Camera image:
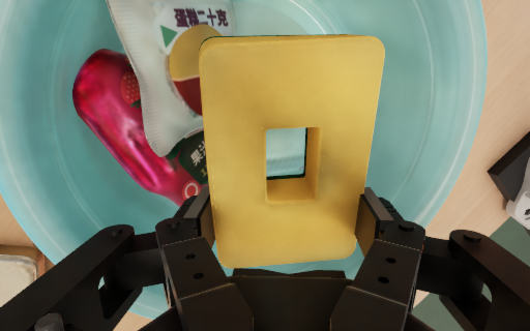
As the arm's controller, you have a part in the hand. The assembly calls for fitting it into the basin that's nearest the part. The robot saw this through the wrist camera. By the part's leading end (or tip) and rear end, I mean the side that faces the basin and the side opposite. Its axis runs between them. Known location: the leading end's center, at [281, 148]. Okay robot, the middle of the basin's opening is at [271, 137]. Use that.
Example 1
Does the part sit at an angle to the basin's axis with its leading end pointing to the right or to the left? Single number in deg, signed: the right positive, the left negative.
7

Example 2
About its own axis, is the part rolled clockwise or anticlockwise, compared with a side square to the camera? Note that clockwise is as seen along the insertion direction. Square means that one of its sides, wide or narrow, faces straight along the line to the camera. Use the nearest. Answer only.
Clockwise

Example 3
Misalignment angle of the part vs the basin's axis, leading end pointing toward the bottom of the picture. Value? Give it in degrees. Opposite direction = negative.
-6

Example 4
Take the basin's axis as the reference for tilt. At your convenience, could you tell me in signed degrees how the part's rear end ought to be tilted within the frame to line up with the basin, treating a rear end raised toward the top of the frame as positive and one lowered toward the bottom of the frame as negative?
+6°
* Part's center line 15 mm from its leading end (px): [286, 162]
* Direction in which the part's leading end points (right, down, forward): [-0.12, -0.47, 0.87]
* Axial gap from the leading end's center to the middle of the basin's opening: 14.5 mm
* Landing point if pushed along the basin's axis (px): [273, 139]
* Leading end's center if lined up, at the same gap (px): [278, 146]
